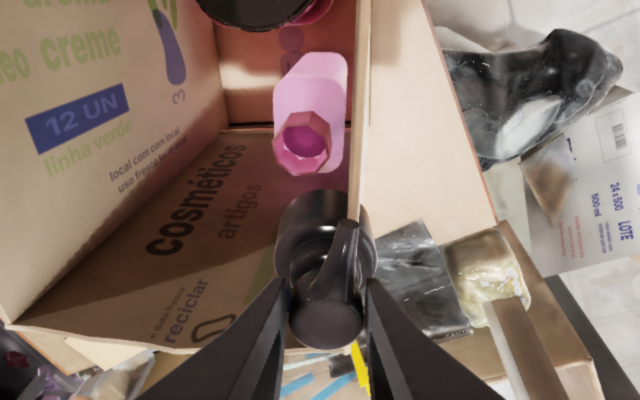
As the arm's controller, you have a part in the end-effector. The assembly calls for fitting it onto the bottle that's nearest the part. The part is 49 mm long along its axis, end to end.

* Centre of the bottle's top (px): x=300, y=150
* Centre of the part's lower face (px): x=325, y=229
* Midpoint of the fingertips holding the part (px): x=325, y=293
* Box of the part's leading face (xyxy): [279, 188, 370, 266]
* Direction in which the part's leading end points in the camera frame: [0.00, -0.47, 0.88]

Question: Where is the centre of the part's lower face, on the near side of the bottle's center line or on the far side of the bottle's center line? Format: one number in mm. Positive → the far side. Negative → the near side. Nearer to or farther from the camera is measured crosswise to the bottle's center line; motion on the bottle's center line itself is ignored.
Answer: 6.6

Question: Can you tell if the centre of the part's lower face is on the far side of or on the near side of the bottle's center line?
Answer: Far side

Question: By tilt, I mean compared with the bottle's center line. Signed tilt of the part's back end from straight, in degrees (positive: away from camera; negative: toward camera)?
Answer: -2°

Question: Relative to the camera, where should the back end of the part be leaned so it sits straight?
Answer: Away from the camera

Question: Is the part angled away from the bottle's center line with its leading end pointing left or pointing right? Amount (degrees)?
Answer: Left, 4°
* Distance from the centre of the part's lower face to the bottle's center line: 19.3 mm
